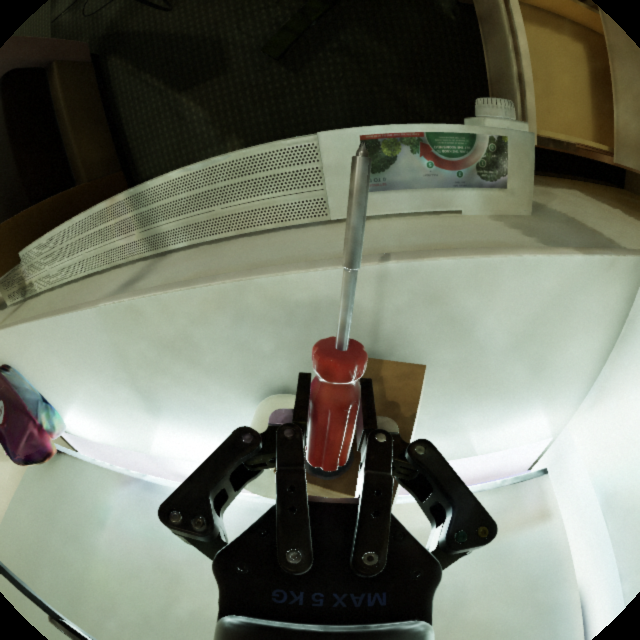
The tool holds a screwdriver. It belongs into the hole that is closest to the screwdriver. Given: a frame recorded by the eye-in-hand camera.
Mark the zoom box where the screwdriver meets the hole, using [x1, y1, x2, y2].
[200, 340, 390, 530]
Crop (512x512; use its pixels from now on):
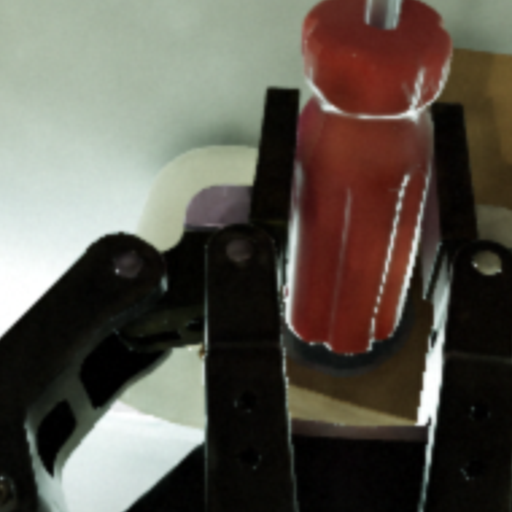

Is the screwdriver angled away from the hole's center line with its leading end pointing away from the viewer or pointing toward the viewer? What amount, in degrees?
5° toward

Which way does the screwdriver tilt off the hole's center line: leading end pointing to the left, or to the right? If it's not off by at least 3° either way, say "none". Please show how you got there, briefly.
Leading end at [341, 313]
50 mm back along its center line: [362, 170]
If it were straight, that would be at [303, 200]
The difference has a component of 66.5 px to the right
At about 4.83 px/mm, that's 66.5 / 4.83 = 13.8 mm
Its back end leans asin(13.8 / 50) = 16° that way, so its leading end points to the left
Answer: left
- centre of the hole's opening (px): [345, 314]
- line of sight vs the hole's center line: 29°
